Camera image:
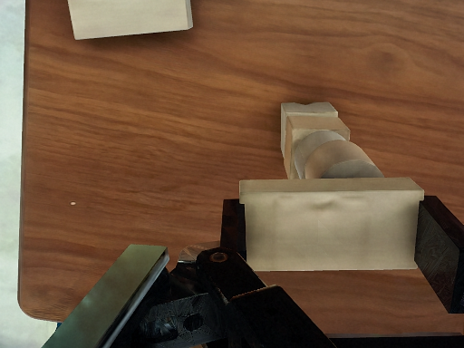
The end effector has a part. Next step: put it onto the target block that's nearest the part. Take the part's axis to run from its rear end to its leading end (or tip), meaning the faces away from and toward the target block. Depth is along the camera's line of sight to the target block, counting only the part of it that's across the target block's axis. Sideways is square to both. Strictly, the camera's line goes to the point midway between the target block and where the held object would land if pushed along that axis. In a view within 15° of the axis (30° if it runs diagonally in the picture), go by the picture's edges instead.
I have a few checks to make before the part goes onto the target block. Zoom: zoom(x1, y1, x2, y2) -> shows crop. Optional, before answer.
zoom(224, 50, 464, 290)
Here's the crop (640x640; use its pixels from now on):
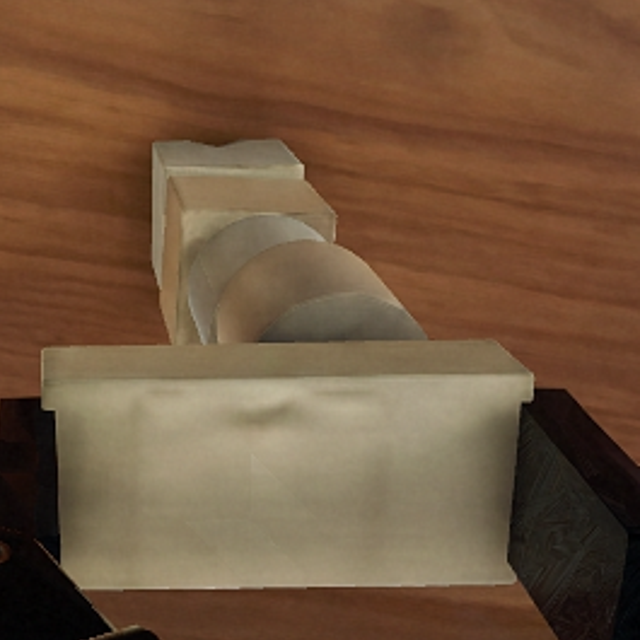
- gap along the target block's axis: 14 mm
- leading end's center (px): (264, 442)
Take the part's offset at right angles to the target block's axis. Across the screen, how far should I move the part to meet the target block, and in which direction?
13 mm to the right
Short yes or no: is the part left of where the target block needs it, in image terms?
Yes
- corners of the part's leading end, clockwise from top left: (41, 345), (495, 337), (479, 535), (45, 541)
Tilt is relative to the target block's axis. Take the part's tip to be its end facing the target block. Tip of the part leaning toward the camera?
No
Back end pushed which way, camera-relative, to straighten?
Away from the camera.
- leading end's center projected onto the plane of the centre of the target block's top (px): (248, 402)
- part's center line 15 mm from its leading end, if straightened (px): (284, 490)
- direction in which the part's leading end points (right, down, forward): [0.02, -0.27, 0.96]
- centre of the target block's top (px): (339, 387)
